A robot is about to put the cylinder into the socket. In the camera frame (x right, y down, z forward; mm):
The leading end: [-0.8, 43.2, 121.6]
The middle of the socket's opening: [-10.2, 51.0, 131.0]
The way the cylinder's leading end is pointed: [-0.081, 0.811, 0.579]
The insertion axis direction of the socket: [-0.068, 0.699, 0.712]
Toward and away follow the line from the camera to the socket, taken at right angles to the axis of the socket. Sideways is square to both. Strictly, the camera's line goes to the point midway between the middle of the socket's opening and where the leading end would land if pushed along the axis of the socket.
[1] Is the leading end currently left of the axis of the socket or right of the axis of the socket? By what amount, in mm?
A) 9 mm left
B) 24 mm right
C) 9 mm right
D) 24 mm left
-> C
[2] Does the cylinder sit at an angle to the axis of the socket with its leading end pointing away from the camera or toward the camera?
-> toward
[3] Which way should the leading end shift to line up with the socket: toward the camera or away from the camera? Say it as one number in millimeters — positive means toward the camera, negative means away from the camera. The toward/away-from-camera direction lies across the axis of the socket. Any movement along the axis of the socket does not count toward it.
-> -1
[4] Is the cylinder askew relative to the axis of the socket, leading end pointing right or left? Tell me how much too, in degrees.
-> left, 0.3°
